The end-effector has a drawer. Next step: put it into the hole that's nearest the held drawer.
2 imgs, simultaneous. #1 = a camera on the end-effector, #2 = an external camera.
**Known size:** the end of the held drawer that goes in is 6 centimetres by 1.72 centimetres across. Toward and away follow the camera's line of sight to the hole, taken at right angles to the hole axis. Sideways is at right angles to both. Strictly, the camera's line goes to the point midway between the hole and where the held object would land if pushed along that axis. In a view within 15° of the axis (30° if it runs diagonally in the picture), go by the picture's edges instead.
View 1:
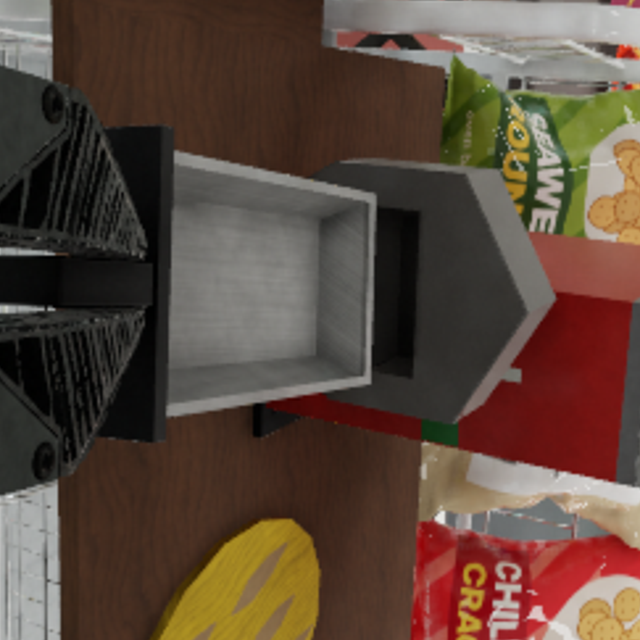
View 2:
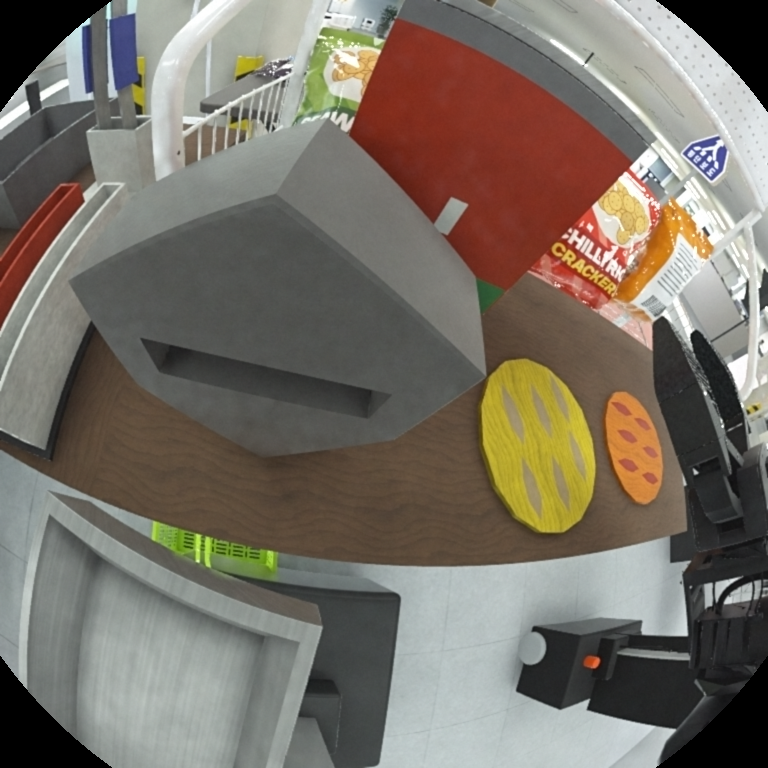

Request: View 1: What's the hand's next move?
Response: Tilt the drawer's rear end 9.3 degrees down in the image and 3.8 degrees away from the camera, pivoting on its leading end. Twist it 6.0 degrees clockwise, as seen from its rear end. Move the drawer 6.1 mm down in the image and 11.4 mm away from the camera. Then push it straight in.
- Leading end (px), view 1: [349, 288]
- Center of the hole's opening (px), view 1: [392, 293]
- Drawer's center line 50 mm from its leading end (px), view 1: [255, 286]
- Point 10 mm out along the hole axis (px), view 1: [379, 297]
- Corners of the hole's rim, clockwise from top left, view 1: [372, 205], [420, 211], [412, 378], [367, 370]
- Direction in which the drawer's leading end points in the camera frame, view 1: [0.38, 0.00, 0.92]
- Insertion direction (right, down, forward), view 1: [0.40, -0.17, 0.90]
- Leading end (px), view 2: [174, 560]
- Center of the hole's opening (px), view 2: [260, 382]
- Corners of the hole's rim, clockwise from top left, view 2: [139, 337], [392, 394], [368, 418], [159, 372]
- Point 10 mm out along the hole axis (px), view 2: [251, 420]
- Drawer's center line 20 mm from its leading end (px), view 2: [154, 643]
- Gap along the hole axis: 44.3 mm
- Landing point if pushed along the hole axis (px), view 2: [218, 358]
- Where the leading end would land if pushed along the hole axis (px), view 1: [413, 268]

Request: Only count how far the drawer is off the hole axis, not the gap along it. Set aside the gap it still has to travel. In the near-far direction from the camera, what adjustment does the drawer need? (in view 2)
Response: Move it farther from the camera.
